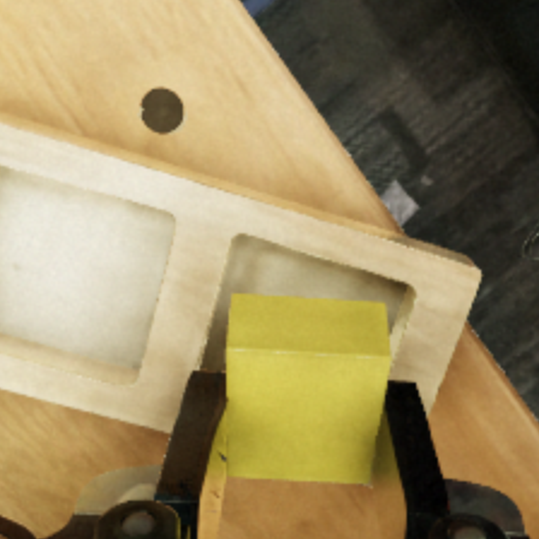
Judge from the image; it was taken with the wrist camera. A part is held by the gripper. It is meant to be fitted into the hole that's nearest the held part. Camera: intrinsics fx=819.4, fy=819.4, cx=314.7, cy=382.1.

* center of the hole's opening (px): (300, 346)
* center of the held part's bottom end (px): (303, 364)
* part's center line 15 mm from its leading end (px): (303, 417)
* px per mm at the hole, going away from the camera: 4.6
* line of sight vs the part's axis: 40°
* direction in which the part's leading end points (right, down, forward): [-0.01, -0.66, 0.75]
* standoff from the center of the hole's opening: 13.2 mm
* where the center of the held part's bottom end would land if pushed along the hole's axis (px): (303, 345)

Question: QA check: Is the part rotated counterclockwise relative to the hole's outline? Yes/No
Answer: Yes

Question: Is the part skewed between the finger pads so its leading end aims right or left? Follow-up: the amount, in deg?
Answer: left, 1°

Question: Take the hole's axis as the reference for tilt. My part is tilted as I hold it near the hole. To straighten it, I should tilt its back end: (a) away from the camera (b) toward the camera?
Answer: b

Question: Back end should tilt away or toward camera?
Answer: toward

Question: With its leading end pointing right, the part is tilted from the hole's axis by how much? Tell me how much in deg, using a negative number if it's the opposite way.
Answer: 1

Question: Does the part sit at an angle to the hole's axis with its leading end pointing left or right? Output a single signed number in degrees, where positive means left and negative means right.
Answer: -1
